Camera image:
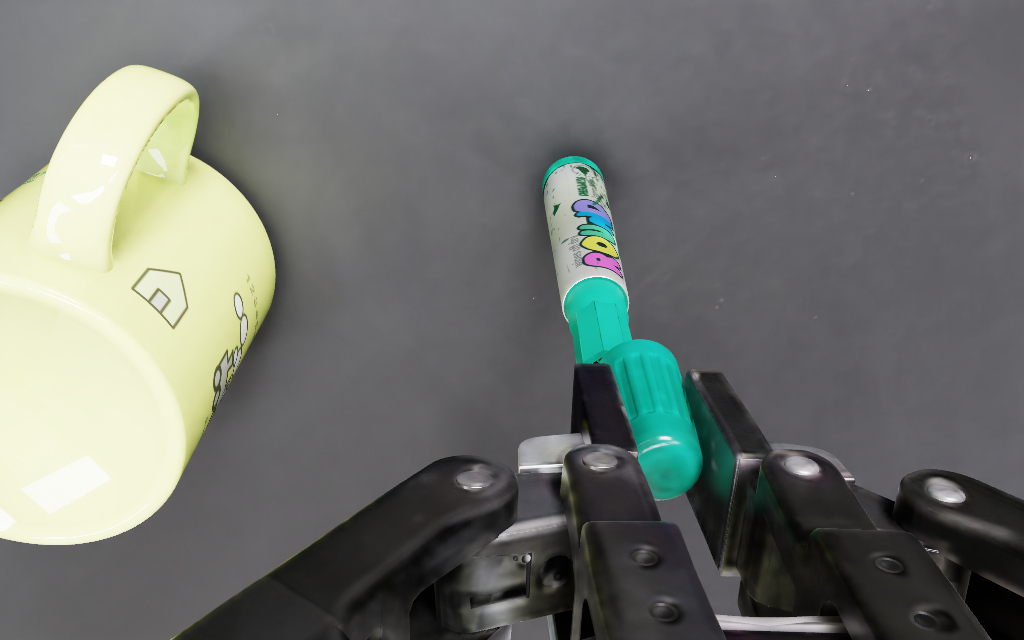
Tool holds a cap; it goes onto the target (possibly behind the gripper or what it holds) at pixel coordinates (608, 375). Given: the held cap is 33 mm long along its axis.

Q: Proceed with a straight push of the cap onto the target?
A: Not yet. Swing the cap's rear end 3 deg further from the camera, pivoting on its leading end. Shift the cap 0.56 cm to the left and 0.17 cm further from the camera. Then slide it straight on.
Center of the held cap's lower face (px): [636, 375]
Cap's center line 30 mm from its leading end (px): [659, 463]
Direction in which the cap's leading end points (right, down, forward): [0.00, -0.45, 0.89]
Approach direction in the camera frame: [-0.01, -0.49, 0.87]
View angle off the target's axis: 34 deg
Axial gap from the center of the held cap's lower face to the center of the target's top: 0.46 cm
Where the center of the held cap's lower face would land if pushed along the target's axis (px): [633, 363]
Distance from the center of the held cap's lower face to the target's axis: 0.58 cm
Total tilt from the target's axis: 3 deg
